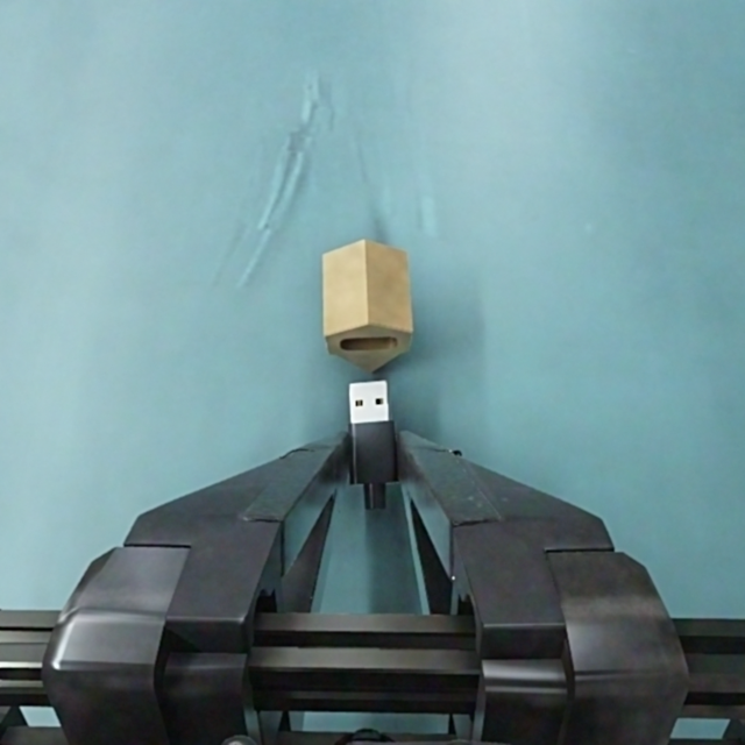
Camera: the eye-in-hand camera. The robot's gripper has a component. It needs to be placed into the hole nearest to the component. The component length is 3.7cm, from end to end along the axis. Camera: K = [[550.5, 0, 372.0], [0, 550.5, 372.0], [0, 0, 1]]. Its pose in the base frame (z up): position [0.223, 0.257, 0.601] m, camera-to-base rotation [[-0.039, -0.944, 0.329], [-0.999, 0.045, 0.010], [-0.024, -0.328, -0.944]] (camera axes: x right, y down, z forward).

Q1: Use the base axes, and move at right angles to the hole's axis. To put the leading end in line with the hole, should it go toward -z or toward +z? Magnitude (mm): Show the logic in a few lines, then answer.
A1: Move to the right ≈ 0.2 mm, along [0.00, -1.00, -0.02]
Move away from the viewer ≈ -8.1 mm, along [0.00, 0.02, -1.00]
z: 0.2 × -0.02 + -8.1 × -1.0 = 8.1 mm
Answer: +z, 8.1 mm

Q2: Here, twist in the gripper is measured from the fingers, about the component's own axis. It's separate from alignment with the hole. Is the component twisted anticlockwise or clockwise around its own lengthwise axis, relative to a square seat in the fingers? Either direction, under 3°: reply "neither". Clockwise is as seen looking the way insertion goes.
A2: anticlockwise

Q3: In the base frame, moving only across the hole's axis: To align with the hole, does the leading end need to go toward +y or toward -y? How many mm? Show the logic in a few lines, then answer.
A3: Move to the right ≈ 0.2 mm, along [0.00, -1.00, -0.02]
Move away from the viewer ≈ -8.1 mm, along [0.00, 0.02, -1.00]
y: 0.2 × -1.0 + -8.1 × 0.02 = -0.4 mm
Answer: -y, 0.4 mm

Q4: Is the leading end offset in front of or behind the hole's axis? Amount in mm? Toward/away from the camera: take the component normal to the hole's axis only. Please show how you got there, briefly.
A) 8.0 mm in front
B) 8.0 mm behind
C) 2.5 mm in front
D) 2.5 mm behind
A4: Leading end at [369, 384], hole at [368, 344]
Gap along the axis ≈ 9.9 mm
Pushed straight in, it lands at [368, 353]
Its miss has a component of 9.8 px away from the viewer
Scale that way ≈ 1.22 px/mm
Offset = 9.8 / 1.22 = 8.0 mm
Answer: B

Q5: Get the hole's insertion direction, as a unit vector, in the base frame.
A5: [1.00, 0.00, 0.00]

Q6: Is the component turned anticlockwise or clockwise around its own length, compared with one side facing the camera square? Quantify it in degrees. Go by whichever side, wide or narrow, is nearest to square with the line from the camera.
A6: anticlockwise, 10°

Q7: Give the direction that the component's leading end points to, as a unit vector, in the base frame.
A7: [1.00, 0.01, 0.09]

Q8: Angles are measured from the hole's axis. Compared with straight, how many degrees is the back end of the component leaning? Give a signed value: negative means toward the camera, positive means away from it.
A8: +5°

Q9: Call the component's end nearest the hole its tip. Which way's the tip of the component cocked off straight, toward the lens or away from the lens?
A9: Toward

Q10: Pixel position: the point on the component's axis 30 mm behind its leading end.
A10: [374, 484]
